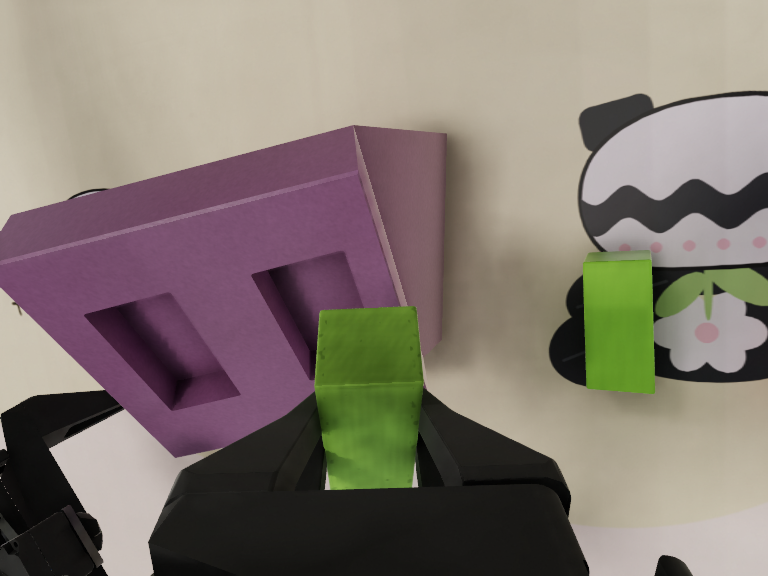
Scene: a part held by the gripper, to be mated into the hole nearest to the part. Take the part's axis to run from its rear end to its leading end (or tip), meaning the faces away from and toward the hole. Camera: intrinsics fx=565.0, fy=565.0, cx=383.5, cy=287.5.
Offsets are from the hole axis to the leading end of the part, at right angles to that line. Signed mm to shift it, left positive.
15.1 mm
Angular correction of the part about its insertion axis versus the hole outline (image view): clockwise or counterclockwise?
counterclockwise
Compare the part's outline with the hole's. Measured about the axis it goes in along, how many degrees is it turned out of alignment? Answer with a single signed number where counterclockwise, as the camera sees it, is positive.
-13 degrees
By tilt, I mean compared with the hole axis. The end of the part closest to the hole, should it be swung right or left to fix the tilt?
It should be swung left.
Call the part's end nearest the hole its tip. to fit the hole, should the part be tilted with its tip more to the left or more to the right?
left
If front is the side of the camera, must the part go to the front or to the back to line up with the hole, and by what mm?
To the back, 14.6 mm.
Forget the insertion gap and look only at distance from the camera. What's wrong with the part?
Too close to the camera.
